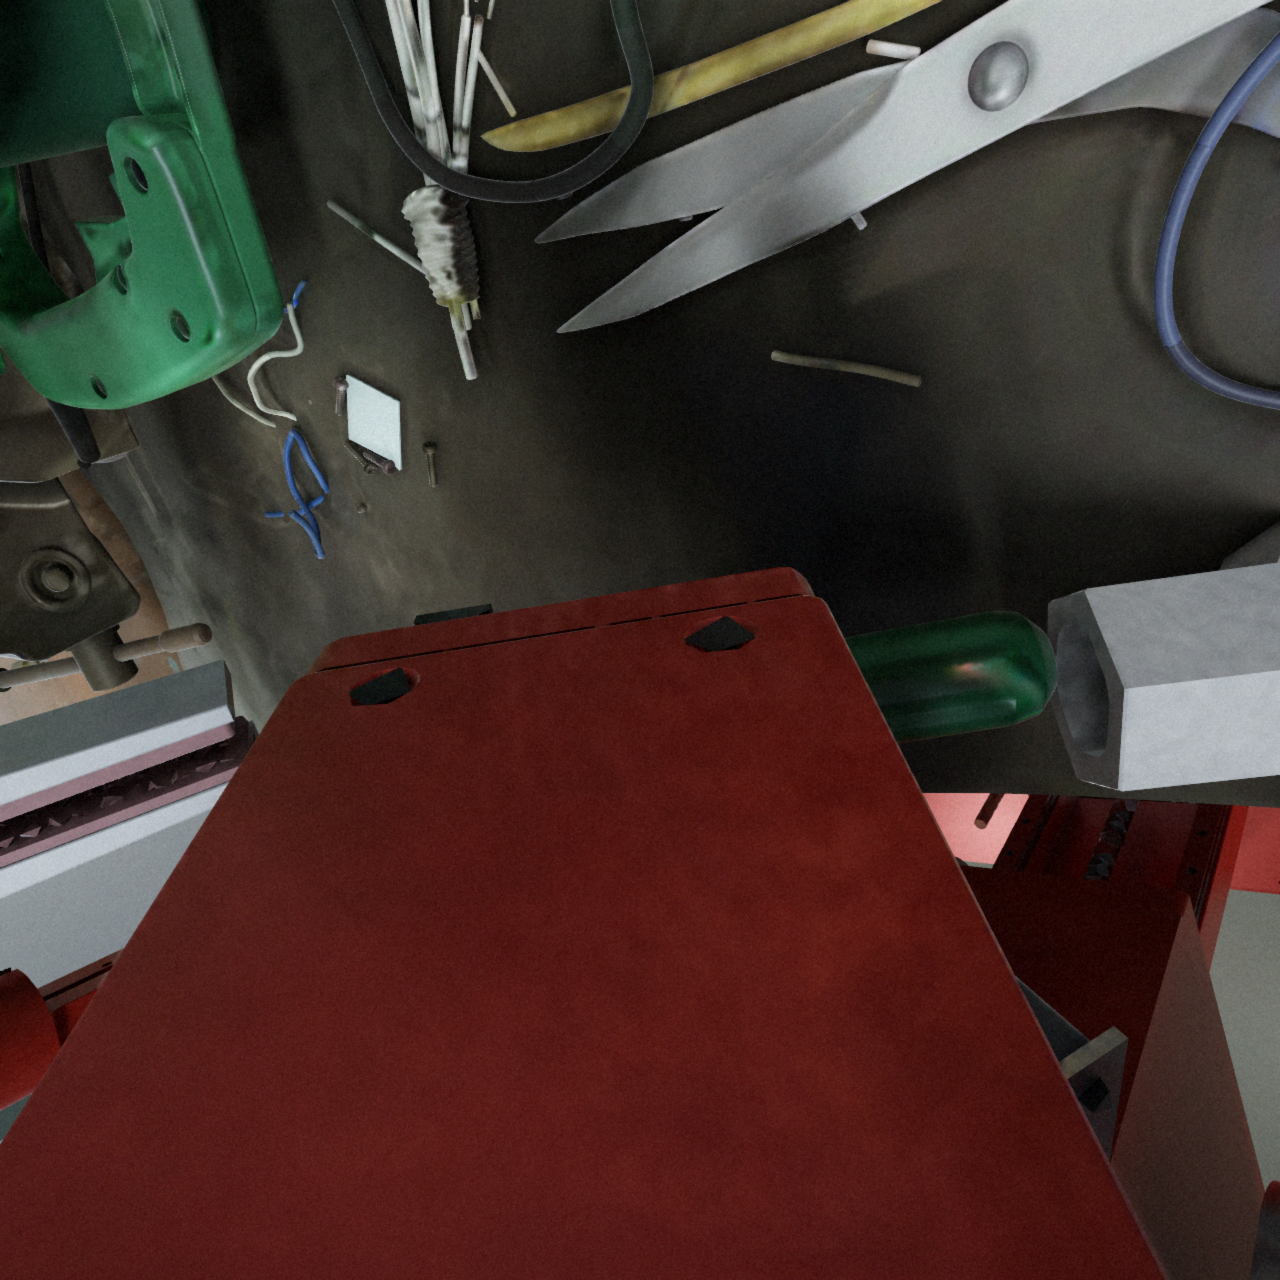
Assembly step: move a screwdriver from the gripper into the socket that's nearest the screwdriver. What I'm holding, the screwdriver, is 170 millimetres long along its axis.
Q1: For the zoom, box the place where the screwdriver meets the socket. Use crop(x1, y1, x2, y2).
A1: crop(820, 470, 1150, 800)
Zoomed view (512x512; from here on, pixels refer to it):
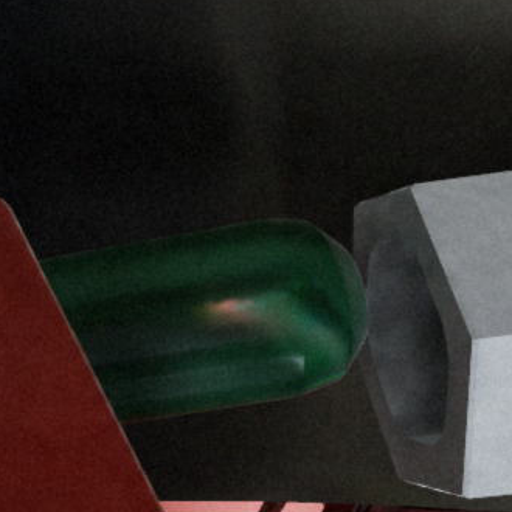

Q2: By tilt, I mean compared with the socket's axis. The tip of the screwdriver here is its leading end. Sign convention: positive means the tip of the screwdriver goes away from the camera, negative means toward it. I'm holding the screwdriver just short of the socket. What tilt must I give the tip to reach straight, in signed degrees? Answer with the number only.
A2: -3.7

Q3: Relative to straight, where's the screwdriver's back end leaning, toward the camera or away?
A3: It's leaning toward the camera.

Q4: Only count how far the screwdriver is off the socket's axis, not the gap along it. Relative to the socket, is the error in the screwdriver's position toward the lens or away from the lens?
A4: Away from the lens

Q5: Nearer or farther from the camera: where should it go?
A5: nearer

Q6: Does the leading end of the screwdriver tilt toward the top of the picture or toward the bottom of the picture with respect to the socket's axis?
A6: Up

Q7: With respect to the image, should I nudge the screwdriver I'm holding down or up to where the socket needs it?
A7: down
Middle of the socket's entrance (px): x=404, y=340
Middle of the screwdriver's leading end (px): x=354, y=295
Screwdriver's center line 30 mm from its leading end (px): x=147, y=328
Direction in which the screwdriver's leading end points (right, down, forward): [0.98, -0.17, -0.07]

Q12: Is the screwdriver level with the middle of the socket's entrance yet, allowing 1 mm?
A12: No
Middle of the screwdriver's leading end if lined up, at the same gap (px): x=372, y=344
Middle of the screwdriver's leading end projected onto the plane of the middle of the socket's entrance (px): x=385, y=291
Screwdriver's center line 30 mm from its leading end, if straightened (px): x=143, y=321
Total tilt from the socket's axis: 4.3°
